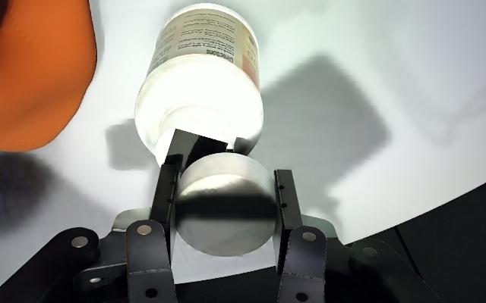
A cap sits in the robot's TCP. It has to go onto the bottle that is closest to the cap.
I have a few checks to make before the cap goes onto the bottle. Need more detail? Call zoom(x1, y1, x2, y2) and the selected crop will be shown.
zoom(90, 60, 330, 300)
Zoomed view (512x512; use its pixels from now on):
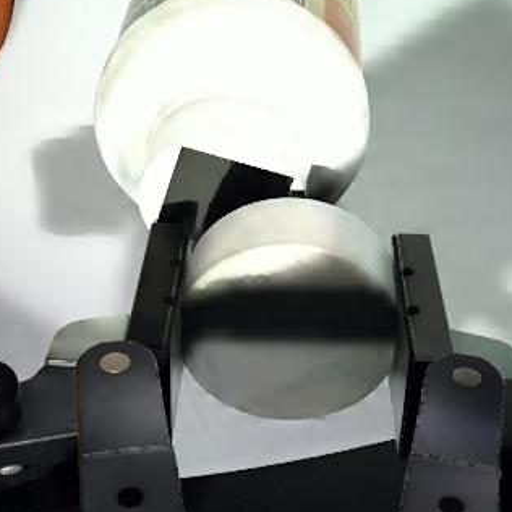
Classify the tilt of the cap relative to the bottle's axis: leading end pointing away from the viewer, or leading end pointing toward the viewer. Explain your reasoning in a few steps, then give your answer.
If it were straight, the cap would be seen about 43° from end-on
It's seen about 36° from end-on
Its rear end leans 43 - 36 = 7° toward the viewer, so its leading end points away from the viewer
=> Away
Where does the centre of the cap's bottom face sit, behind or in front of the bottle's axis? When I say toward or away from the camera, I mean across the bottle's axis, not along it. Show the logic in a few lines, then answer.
Leading end at (290, 286), bottle at (222, 204)
Gap along the axis ≈ 7.0 mm
Pushed straight on, it lands at (291, 262)
Its miss has a component of 52.3 px away from the viewer
Scale that way ≈ 4.06 px/mm
Offset = 52.3 / 4.06 = 12.9 mm
=> Behind
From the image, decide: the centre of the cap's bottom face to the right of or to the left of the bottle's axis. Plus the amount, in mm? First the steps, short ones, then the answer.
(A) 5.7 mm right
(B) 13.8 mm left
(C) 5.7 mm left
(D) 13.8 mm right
Leading end at (290, 286), bottle at (222, 204)
Gap along the axis ≈ 7.0 mm
Pushed straight on, it lands at (291, 262)
Its miss has a component of 73.5 px to the right
Scale that way ≈ 5.33 px/mm
Offset = 73.5 / 5.33 = 13.8 mm
=> D
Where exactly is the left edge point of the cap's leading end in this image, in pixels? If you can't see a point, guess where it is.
(186, 278)
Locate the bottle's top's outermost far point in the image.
(219, 266)
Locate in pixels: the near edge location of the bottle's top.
(226, 134)
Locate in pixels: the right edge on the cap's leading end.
(394, 294)
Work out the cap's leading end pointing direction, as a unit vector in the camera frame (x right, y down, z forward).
[-0.01, -0.52, 0.86]
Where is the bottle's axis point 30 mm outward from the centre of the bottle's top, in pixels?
(207, 320)
